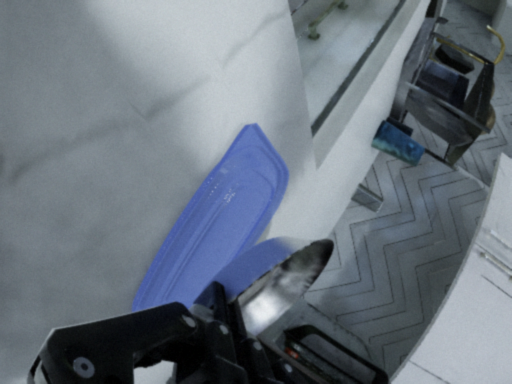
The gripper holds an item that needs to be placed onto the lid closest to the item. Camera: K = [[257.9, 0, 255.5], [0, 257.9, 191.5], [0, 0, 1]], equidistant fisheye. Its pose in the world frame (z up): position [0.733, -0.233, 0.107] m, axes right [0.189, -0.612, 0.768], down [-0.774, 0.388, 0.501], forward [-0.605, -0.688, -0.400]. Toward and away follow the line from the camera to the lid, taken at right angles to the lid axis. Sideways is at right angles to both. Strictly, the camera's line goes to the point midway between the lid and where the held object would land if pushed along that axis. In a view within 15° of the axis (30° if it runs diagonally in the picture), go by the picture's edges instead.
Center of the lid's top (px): (219, 251)
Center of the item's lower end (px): (244, 281)
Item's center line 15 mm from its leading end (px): (256, 295)
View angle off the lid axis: 67.8°
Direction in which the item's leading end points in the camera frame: [-0.62, -0.57, 0.54]
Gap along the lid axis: 23.4 mm
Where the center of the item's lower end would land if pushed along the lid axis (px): (222, 263)
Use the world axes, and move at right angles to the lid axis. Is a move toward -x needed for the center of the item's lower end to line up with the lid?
No
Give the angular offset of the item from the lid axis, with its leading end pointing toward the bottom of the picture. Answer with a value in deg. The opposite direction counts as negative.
-10.2
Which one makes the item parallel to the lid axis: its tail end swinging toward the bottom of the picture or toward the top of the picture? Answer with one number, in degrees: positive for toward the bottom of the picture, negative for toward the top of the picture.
-10.2
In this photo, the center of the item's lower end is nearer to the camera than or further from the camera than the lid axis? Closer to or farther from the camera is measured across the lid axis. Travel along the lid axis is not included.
Further
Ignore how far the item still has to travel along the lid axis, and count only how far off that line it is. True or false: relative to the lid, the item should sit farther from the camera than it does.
False
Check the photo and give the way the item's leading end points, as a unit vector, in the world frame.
[-0.01, -0.21, -0.98]
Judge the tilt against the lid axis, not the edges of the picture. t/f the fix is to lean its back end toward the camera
false
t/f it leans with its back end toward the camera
true
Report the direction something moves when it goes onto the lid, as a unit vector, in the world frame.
[0.00, 0.00, -1.00]
